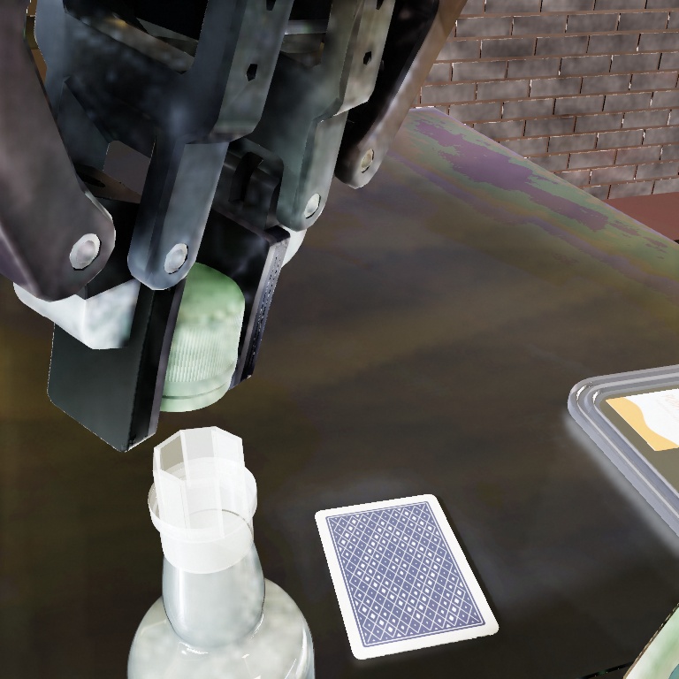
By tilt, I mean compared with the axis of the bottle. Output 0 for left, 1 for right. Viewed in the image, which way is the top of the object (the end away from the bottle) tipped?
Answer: 1
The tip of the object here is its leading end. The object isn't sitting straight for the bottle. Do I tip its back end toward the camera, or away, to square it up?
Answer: Away
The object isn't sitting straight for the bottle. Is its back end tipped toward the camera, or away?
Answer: Toward
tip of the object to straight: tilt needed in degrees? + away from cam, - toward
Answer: -6°
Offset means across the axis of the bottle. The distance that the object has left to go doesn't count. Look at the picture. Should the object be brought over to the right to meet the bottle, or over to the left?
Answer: right
